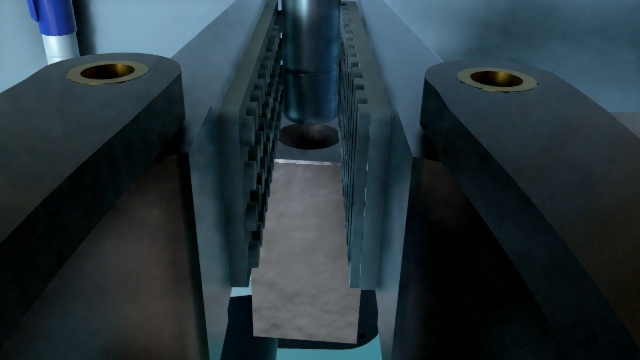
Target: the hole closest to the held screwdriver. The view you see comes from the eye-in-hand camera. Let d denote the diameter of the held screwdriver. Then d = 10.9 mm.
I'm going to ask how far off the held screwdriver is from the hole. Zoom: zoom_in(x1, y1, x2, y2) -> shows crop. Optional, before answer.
zoom_in(200, 40, 390, 230)
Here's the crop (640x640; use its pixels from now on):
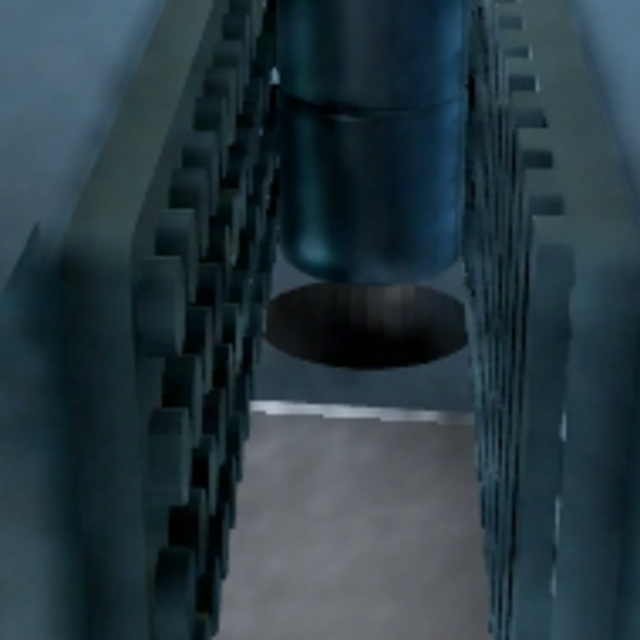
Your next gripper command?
Shift the held screwdriver 3.2 mm away from the viewer. Then push it straight in.
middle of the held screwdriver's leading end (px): (370, 252)
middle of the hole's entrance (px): (366, 321)
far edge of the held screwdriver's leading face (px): (371, 218)
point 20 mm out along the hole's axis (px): (373, 5)
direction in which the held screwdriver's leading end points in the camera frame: [-0.02, 0.87, 0.49]
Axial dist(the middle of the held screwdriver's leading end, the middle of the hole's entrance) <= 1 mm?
no
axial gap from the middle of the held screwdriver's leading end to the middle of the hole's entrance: 6.0 mm
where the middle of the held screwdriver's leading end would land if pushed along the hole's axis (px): (368, 343)
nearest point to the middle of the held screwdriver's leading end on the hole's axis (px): (368, 232)
